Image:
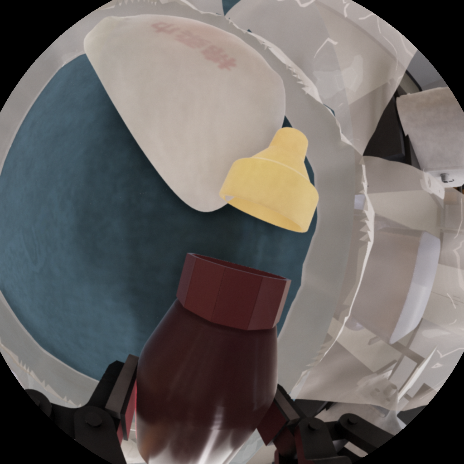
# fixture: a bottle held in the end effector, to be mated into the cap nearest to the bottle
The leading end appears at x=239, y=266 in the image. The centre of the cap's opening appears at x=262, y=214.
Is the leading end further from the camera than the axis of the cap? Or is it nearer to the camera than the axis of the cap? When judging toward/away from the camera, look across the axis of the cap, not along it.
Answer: Nearer

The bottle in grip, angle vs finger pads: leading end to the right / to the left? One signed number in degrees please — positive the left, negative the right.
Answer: 0.0

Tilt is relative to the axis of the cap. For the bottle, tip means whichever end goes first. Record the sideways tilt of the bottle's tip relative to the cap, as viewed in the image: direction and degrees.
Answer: Left, 8.7°

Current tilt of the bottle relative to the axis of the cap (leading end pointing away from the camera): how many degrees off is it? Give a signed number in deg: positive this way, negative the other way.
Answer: 6.8

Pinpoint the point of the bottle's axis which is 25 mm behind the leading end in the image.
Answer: x=221, y=330

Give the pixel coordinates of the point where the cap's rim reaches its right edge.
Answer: x=300, y=231

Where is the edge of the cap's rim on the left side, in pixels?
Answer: x=223, y=198

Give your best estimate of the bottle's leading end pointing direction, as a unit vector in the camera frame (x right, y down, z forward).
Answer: [0.26, -0.96, 0.12]

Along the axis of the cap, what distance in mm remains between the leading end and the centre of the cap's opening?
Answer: 22.6 mm

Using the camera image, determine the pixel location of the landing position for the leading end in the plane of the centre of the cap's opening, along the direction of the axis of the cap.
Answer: x=264, y=207
